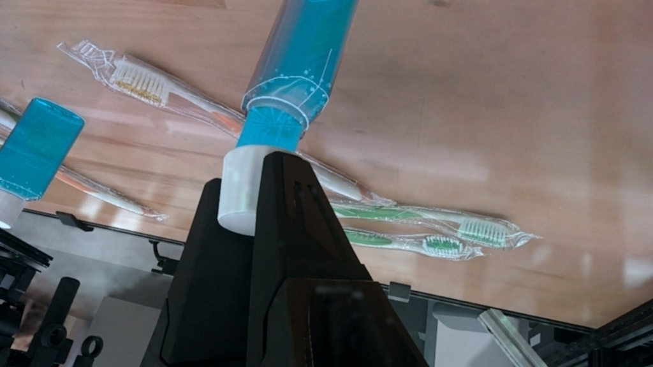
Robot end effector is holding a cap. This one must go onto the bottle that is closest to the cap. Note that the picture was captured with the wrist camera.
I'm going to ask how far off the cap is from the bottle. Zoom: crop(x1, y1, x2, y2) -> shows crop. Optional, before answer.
crop(170, 60, 340, 230)
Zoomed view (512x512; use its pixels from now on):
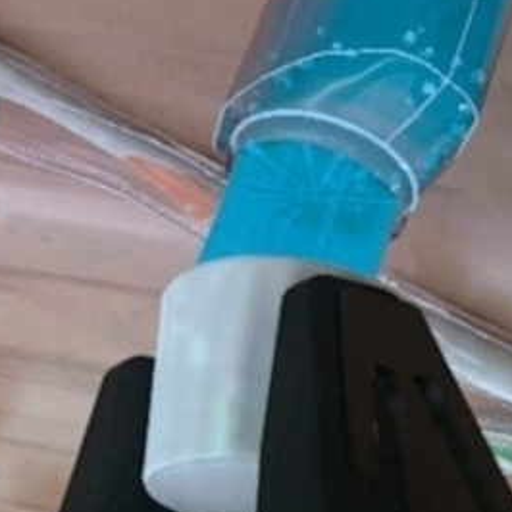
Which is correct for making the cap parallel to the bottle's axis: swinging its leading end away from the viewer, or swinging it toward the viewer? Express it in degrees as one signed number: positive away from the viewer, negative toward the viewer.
1
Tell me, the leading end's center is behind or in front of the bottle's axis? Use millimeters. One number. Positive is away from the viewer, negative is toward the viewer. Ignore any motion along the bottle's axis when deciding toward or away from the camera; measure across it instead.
-9.5
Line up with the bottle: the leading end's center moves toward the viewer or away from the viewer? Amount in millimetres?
away, 9.5 mm
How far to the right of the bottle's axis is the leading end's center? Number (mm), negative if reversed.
1.3
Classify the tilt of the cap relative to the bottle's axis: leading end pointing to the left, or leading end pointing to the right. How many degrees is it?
left, 12 degrees
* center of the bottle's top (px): (276, 303)
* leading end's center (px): (288, 311)
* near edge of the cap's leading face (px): (309, 258)
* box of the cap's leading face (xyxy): [162, 254, 413, 360]
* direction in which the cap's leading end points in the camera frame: [0.04, -0.92, 0.38]
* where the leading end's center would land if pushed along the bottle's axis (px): (305, 265)
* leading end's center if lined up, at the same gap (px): (261, 347)
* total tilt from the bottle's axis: 12 degrees
